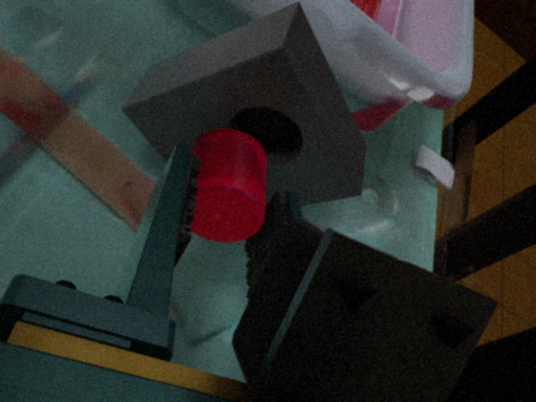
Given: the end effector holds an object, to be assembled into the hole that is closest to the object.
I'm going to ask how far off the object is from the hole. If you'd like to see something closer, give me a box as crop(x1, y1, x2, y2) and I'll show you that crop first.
crop(130, 0, 370, 240)
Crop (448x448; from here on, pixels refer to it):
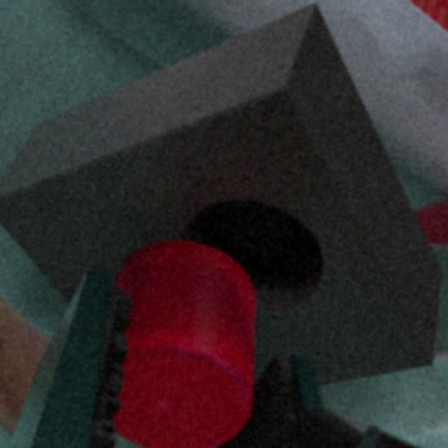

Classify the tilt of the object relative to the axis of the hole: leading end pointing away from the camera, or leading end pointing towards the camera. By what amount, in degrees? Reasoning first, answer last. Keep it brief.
Leading end at (183, 296)
20 mm back along its center line: (172, 369)
If it were straight, that would be at (155, 370)
The difference has a component of 5.4 px towards the camera
At about 3.39 px/mm, that's 5.4 / 3.39 = 1.6 mm
Its back end leans asin(1.6 / 20) = 5° that way, so its leading end points away from the camera
So: away, 5°

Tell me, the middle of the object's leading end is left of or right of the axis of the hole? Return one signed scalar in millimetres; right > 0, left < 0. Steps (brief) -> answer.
Leading end at (183, 296), hole at (250, 258)
Gap along the axis ≈ 15.7 mm
Pushed straight in, it lands at (203, 246)
Its miss has a component of 48.7 px left
Scale that way ≈ 4.76 px/mm
Offset = 48.7 / 4.76 = 10.2 mm
So: -10.2
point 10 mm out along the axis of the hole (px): (240, 290)
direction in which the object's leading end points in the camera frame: [0.05, -0.73, 0.68]
